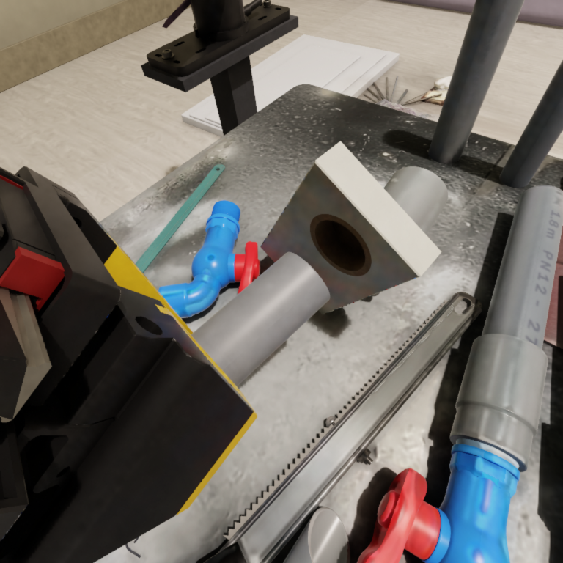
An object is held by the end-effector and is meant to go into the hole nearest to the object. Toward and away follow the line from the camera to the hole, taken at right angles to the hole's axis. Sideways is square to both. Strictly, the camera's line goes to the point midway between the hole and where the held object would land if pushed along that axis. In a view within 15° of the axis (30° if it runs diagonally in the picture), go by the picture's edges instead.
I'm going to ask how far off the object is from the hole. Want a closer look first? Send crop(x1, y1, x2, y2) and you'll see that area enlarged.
crop(150, 170, 400, 420)
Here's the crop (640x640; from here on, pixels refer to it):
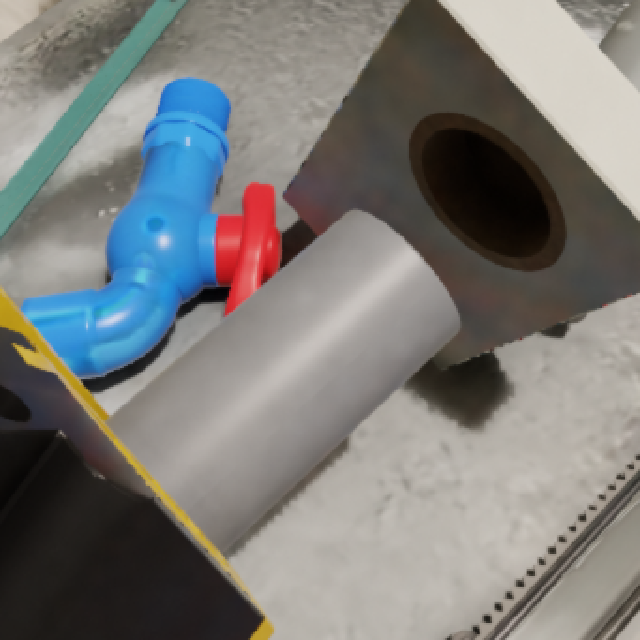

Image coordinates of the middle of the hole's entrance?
(483, 195)

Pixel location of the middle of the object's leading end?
(402, 272)

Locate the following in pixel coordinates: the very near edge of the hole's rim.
(518, 162)

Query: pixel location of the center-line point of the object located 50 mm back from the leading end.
(172, 478)

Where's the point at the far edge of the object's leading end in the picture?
(387, 287)

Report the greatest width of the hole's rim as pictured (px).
159 px

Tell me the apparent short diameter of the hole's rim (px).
88 px

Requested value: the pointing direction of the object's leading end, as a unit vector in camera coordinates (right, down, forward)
[0.73, -0.64, 0.22]

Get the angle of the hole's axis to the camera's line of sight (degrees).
57 degrees

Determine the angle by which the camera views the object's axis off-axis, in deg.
74 degrees

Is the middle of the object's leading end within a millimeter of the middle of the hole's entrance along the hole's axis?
no

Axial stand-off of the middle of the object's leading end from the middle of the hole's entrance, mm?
21.3 mm

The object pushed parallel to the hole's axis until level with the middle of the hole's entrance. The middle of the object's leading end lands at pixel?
(480, 197)

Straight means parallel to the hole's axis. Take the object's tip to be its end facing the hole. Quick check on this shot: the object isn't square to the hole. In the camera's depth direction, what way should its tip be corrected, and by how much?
Away from the camera, 9°

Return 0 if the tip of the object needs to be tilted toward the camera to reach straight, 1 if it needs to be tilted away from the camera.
1

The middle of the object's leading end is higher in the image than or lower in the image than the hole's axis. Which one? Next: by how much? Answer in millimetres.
0.0 mm

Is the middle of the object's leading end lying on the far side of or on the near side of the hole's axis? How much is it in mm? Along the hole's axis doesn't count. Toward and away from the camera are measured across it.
far side, 1.0 mm

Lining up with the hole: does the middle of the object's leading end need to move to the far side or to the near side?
near side
